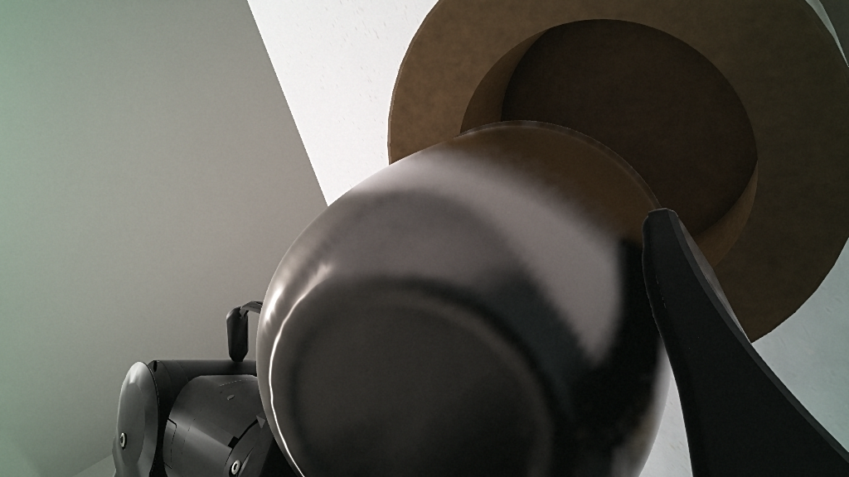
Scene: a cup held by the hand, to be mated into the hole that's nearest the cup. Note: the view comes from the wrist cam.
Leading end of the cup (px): (524, 263)
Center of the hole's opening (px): (595, 172)
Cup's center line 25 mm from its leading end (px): (496, 303)
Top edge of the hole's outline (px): (610, 19)
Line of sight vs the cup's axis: 25°
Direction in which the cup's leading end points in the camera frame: [0.36, -0.32, 0.88]
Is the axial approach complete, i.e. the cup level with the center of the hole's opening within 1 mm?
No
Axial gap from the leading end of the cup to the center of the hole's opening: 23.7 mm
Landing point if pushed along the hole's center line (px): (550, 227)
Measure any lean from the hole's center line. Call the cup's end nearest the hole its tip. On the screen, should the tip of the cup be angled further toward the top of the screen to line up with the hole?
Yes
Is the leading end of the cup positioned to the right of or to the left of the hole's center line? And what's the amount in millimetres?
10.6 mm left
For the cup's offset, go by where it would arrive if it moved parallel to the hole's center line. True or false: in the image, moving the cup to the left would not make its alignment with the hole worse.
False
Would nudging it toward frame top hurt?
No
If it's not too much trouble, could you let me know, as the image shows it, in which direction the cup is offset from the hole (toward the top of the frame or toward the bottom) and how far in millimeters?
Toward the bottom of the frame, 17.3 mm
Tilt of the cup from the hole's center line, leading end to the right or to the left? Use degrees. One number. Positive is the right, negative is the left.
-3
